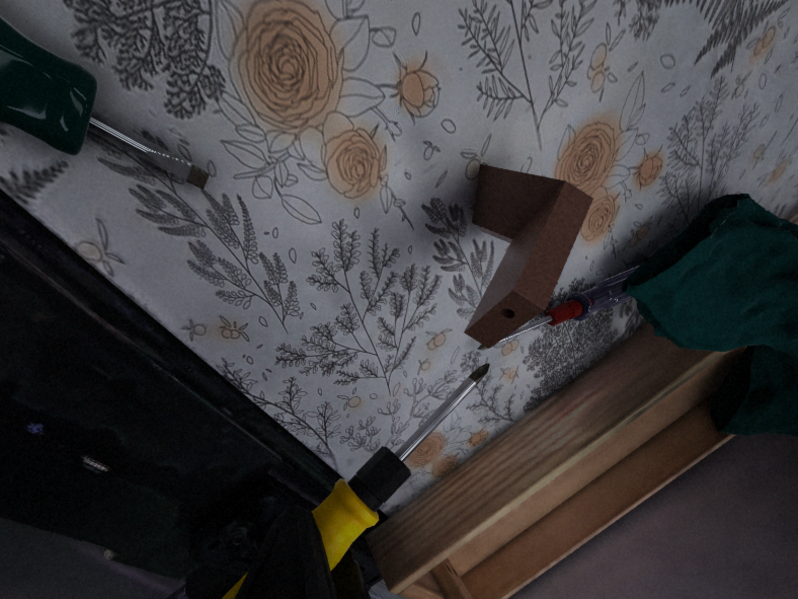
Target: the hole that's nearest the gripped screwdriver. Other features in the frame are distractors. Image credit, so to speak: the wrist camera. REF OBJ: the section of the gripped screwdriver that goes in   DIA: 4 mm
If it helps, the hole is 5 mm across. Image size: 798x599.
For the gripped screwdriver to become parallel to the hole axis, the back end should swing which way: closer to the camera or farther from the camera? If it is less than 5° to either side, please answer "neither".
closer
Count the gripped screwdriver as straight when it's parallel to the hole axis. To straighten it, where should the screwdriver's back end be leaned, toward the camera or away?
It should be leaned toward the camera.
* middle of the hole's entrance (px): [507, 313]
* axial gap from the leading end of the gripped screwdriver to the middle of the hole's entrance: 21.6 mm
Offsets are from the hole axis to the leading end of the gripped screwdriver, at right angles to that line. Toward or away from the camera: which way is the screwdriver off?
Away from the camera
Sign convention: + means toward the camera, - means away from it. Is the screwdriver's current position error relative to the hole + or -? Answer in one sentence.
The error is -.
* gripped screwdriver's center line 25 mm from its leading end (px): [439, 414]
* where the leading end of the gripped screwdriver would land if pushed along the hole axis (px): [510, 318]
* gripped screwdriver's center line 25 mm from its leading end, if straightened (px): [460, 423]
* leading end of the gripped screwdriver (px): [488, 363]
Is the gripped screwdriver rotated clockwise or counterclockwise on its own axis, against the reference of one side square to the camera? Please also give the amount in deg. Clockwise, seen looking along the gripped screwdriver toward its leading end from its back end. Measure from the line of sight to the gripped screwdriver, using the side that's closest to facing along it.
Unclear from this view: somewhere between 25° clockwise and 8° counterclockwise. I'd look again from closer, or from another side.
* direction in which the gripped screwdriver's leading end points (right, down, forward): [0.71, -0.70, 0.11]
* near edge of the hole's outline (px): [509, 309]
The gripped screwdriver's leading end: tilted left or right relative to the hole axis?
right
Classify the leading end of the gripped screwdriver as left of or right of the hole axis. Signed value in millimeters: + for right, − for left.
1.5
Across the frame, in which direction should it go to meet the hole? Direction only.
left
